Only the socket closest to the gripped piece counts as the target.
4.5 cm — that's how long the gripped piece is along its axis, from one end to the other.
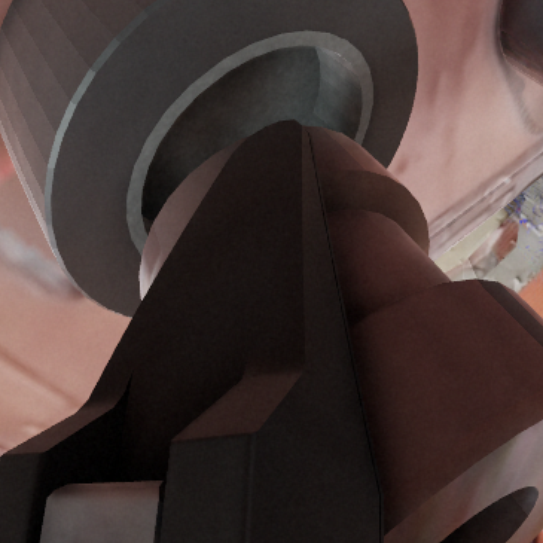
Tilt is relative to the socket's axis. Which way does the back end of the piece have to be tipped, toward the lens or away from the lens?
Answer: Away from the lens
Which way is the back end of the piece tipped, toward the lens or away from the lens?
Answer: Toward the lens
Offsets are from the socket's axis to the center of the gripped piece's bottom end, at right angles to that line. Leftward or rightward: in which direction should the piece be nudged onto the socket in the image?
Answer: Rightward
